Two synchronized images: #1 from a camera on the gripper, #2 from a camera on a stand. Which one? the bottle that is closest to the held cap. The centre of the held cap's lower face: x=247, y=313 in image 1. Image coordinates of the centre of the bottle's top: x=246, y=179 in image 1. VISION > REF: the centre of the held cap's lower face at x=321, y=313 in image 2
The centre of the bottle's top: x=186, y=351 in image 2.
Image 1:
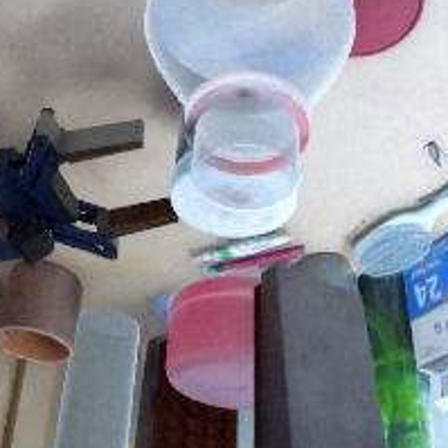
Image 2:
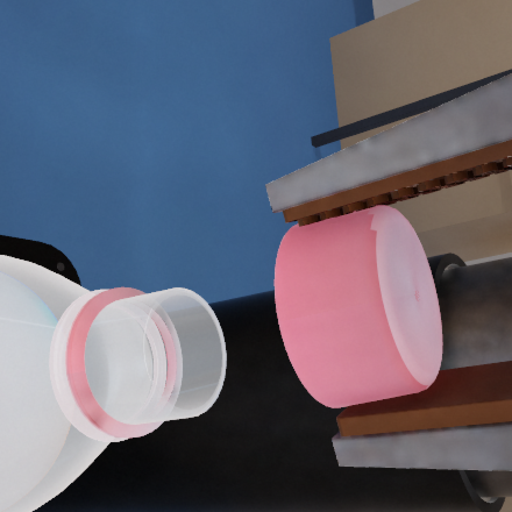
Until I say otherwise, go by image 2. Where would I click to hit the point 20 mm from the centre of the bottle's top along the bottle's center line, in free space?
x=270, y=337
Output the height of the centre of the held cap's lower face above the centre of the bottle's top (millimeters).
33.2 mm
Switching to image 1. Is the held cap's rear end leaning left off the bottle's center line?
Yes
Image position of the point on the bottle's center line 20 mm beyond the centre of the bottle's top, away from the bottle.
x=244, y=250
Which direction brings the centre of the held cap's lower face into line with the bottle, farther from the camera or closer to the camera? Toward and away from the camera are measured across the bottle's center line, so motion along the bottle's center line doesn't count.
Closer
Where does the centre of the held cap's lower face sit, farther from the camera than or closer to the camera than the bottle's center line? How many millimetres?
Farther, 4.4 mm
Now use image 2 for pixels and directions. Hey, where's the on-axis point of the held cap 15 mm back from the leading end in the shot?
x=404, y=296
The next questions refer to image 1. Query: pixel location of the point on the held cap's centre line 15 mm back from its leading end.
x=242, y=379
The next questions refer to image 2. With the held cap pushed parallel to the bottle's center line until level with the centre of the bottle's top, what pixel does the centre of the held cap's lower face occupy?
x=172, y=341
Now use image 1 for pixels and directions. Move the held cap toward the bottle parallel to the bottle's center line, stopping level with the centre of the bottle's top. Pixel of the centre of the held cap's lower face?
x=249, y=191
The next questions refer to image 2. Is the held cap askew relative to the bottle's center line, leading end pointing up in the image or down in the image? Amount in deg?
Down, 1 deg
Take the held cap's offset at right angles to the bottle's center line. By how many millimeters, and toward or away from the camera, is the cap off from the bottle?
3.7 mm toward the camera.
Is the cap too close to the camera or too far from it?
Too close
